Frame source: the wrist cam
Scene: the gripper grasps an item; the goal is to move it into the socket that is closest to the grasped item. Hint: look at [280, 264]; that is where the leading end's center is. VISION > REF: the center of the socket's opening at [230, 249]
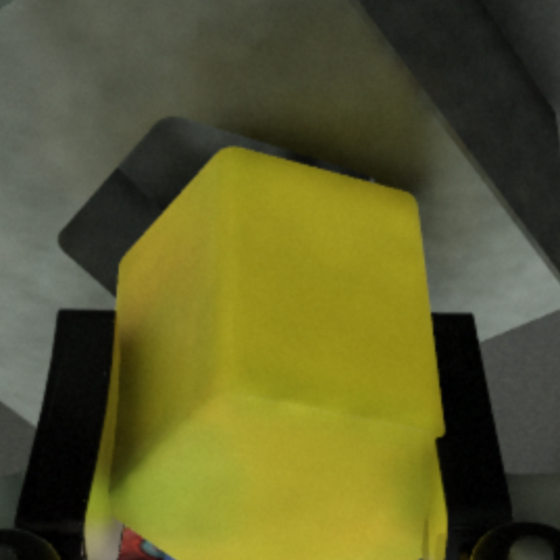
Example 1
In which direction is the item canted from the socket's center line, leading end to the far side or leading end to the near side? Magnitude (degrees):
far side, 0.9°
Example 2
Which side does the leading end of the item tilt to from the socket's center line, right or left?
left
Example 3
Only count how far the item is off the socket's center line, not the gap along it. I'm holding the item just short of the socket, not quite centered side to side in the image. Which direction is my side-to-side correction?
Leftward.
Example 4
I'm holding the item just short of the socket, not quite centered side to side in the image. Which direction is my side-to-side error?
Rightward.
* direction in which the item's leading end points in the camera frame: [-0.08, -0.77, 0.63]
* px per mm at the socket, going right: 7.5
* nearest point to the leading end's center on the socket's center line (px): [229, 261]
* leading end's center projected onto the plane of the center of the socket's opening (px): [280, 252]
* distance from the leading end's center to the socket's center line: 6.8 mm
